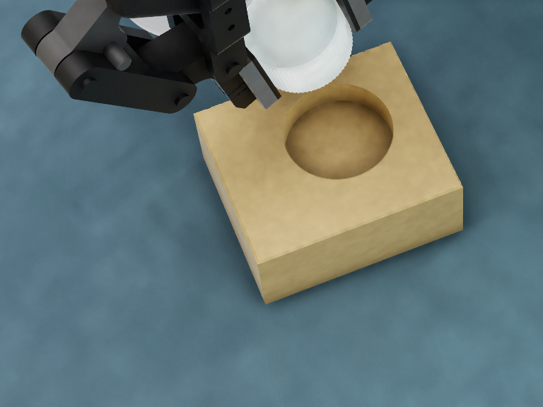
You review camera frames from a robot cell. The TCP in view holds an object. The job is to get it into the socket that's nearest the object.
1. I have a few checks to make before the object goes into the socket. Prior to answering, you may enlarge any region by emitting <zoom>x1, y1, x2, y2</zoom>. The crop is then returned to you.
<zoom>220, 0, 490, 270</zoom>
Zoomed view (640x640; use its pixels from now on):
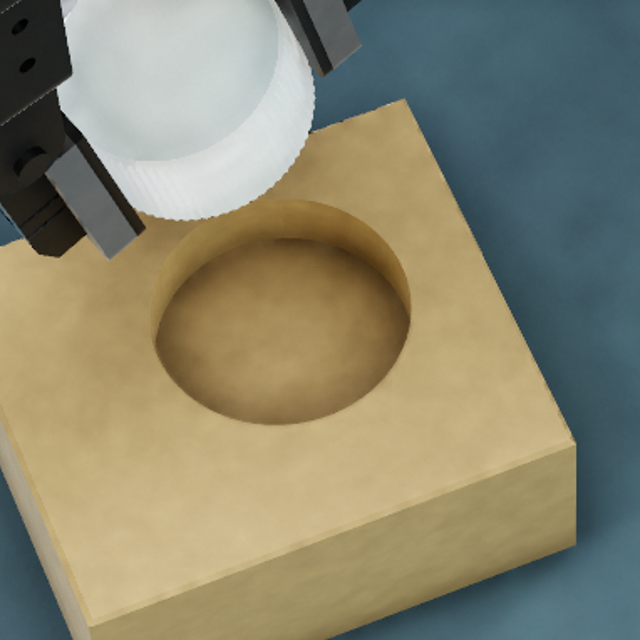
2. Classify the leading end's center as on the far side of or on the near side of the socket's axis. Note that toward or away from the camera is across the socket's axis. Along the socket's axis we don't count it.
far side
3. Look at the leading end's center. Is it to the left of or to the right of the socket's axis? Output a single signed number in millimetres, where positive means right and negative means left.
-8
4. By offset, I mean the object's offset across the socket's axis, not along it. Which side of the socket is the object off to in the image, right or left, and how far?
Left, 8 mm
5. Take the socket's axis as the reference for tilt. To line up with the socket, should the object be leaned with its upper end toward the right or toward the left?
Its upper end should be leaned toward the right.
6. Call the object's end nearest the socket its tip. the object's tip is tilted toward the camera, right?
no
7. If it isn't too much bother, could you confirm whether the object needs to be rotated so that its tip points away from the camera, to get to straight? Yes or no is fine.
No
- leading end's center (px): (198, 111)
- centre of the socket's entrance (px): (279, 310)
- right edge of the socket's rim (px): (410, 294)
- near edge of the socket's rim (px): (293, 424)
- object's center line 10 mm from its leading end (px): (179, 79)
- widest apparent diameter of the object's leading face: 241 px
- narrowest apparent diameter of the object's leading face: 209 px
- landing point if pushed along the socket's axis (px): (214, 232)
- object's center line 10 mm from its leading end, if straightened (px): (193, 70)
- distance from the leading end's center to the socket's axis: 16 mm
